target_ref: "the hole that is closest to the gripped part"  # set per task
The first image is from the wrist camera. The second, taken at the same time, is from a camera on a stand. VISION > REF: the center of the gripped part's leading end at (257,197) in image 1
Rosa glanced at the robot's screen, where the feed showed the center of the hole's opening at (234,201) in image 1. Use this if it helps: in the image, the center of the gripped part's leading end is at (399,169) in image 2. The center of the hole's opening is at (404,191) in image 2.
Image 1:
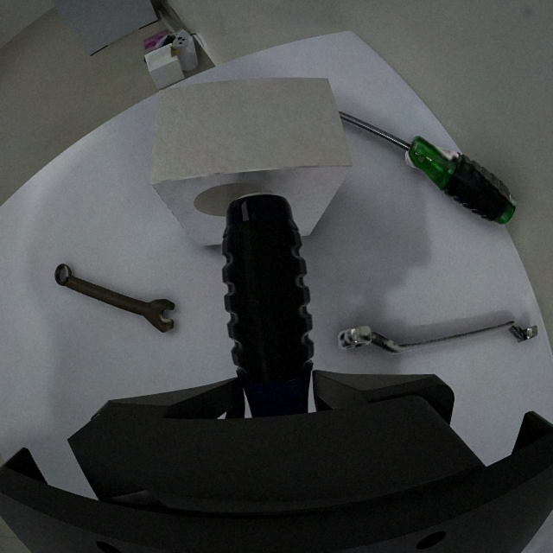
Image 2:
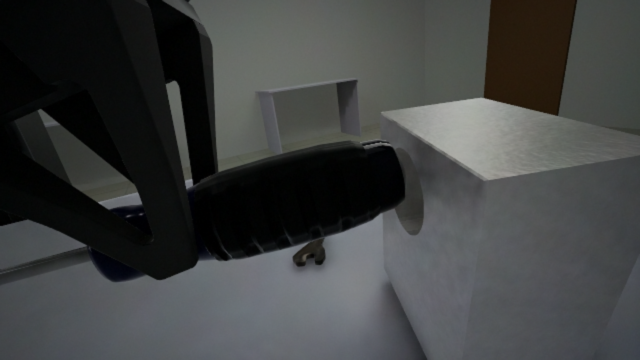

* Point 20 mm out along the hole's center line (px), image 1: (237,241)
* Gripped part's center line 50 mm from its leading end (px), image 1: (269,316)
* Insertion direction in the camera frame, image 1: [-0.12, -0.98, 0.14]
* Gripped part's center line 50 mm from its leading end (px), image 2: (273,203)
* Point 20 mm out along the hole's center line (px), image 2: (359,198)
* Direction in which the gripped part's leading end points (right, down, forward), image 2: [0.97, -0.26, 0.01]
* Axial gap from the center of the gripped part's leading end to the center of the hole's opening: 6.2 mm
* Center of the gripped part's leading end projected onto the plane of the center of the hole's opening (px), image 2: (415,167)
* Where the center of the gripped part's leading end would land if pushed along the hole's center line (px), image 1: (255,184)
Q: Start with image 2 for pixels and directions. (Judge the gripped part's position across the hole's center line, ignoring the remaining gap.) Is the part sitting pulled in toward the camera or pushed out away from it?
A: Pulled in toward the camera, 16.7 mm.
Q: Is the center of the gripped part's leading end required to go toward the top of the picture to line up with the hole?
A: No
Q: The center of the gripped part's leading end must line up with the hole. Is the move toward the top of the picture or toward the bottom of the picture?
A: Down
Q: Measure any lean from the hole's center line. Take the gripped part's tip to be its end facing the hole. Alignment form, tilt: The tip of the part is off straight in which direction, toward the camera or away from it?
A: The tip is off straight by 4° toward the camera.
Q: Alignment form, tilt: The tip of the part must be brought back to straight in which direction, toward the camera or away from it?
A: The tip must be brought back 4° away from the camera.
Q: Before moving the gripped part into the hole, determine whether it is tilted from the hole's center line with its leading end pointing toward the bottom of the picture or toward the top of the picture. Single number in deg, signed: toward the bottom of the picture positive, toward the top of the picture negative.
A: -6
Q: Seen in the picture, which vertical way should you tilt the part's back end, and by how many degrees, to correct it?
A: Up, 6°
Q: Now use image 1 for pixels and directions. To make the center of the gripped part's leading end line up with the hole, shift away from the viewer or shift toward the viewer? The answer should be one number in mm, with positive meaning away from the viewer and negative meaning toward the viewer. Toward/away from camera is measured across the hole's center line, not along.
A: 15.9
